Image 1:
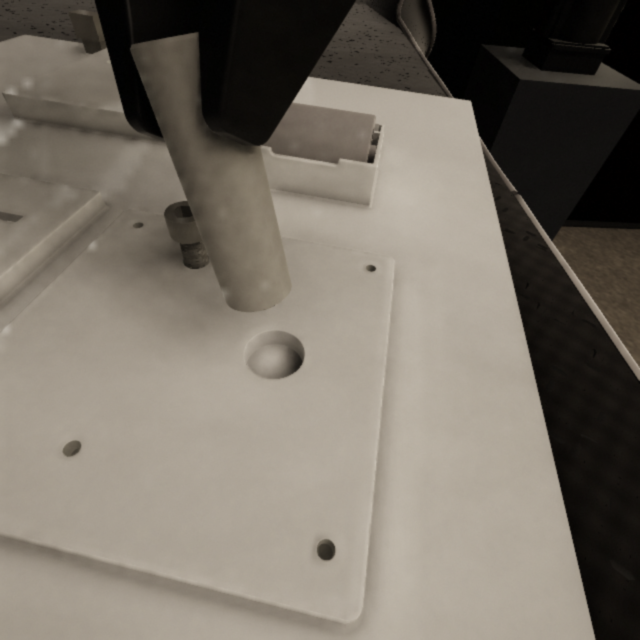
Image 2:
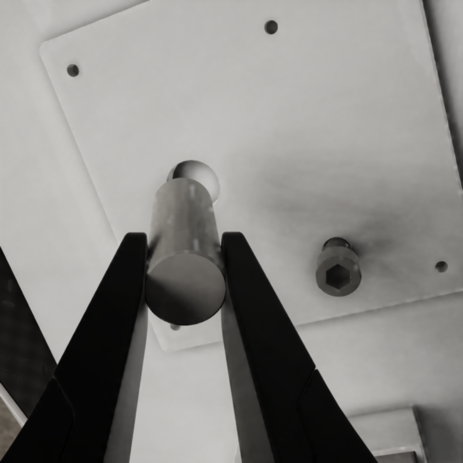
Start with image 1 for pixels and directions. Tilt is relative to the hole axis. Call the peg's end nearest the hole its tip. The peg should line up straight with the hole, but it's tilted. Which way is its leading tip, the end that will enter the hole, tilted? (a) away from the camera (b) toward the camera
b

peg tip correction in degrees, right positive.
-11

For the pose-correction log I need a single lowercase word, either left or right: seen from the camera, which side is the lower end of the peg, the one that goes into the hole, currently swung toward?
right

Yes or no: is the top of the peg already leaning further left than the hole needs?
yes

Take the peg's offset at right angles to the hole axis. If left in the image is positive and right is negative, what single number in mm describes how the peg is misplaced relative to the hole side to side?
+3 mm
